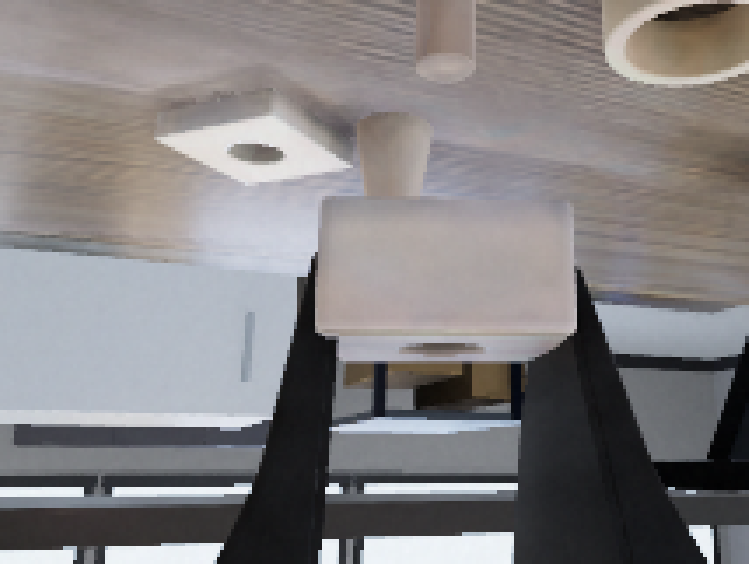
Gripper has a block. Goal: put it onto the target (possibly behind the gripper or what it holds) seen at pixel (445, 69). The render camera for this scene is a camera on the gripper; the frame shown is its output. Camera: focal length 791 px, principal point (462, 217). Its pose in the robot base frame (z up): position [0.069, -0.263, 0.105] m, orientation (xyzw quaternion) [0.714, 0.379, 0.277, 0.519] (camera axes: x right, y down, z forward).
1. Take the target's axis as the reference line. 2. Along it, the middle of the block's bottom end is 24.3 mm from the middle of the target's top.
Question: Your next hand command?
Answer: It's lined up and straight, so push it straight on.
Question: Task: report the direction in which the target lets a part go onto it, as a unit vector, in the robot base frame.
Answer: [0.00, 0.00, -1.00]
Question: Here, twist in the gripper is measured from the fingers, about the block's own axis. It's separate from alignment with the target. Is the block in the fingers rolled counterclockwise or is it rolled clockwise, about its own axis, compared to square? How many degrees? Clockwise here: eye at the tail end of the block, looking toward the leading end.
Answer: 10° counterclockwise
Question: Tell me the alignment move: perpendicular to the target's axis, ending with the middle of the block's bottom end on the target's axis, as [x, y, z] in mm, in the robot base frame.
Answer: [0.4, -0.1, 0.0]
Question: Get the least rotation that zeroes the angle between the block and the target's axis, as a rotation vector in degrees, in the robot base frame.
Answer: [0, -1, 0]
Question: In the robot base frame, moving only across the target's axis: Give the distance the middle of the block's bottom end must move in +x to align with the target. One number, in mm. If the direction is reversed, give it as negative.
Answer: 0.4
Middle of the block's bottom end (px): (443, 230)
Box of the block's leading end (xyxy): [318, 195, 576, 257]
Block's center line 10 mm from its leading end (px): (444, 304)
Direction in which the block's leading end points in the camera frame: [-0.01, -0.96, 0.29]
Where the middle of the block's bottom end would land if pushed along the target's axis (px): (444, 68)
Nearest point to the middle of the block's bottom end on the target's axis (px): (444, 231)
